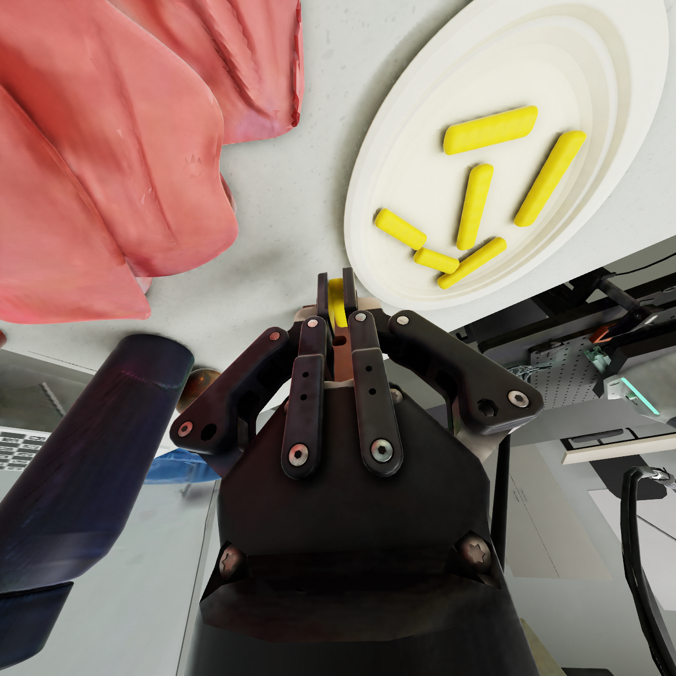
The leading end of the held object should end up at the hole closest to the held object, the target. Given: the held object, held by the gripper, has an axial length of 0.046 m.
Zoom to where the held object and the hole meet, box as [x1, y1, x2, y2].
[280, 240, 400, 360]
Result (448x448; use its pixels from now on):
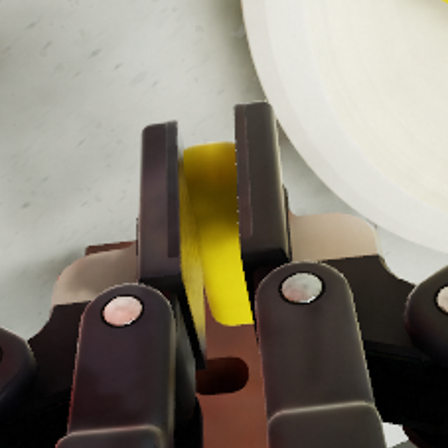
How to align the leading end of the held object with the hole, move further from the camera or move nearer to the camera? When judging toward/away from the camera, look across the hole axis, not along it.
nearer
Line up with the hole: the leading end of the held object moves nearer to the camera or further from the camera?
nearer
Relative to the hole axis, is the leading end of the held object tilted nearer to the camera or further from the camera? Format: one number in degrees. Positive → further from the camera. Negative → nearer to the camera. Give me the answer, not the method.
9
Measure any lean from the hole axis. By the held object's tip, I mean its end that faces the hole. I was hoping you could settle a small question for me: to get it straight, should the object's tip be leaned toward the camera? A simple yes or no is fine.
Yes
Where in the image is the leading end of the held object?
(242, 311)
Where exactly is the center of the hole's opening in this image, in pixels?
(219, 375)
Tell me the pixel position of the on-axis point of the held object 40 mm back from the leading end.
(214, 180)
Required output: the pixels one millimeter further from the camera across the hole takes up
3.5
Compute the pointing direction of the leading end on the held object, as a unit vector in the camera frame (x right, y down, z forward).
[0.14, 0.50, 0.86]
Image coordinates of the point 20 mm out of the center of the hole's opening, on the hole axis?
(205, 316)
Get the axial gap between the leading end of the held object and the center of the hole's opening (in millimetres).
17.4 mm
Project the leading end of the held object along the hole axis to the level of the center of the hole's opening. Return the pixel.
(251, 362)
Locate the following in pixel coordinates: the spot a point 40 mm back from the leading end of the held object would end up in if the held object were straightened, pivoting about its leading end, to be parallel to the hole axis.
(213, 156)
